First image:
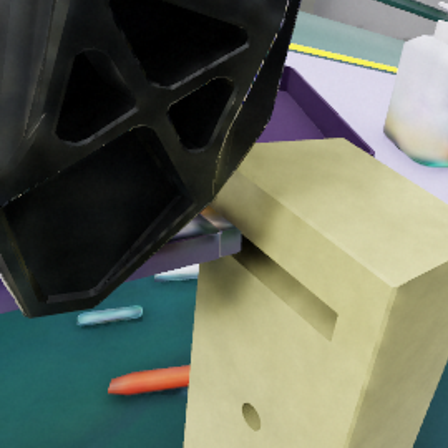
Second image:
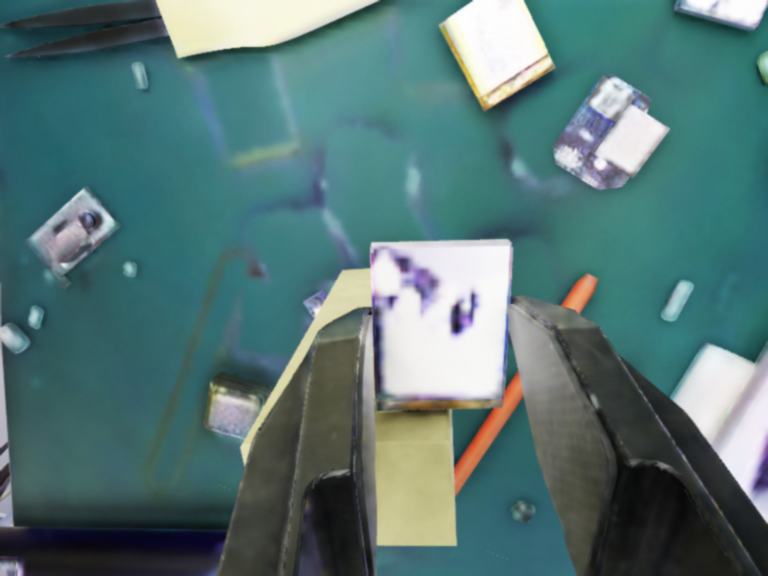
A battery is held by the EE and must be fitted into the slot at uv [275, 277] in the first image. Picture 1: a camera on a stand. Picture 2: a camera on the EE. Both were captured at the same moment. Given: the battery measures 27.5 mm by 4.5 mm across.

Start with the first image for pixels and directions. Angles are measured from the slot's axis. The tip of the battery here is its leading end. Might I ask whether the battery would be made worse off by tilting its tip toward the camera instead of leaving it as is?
Yes
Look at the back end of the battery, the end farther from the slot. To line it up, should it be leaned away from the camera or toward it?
Toward it
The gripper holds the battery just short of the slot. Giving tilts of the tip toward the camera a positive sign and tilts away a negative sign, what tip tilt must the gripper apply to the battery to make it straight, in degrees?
-4°
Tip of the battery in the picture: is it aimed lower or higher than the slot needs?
lower
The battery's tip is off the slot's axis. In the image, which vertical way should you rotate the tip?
Up
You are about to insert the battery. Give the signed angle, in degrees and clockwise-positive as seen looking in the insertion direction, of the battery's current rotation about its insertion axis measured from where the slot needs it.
-7°
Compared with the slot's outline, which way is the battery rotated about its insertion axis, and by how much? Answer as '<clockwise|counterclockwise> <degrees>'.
counterclockwise 7
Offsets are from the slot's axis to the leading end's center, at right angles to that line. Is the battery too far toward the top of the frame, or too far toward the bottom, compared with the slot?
Too far toward the top
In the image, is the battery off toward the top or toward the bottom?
Top
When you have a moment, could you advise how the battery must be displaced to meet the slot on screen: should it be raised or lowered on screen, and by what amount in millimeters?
Lowered, 15 mm
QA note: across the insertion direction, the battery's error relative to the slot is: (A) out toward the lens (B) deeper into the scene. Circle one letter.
B
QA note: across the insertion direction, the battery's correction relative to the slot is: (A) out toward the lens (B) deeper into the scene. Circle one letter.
A
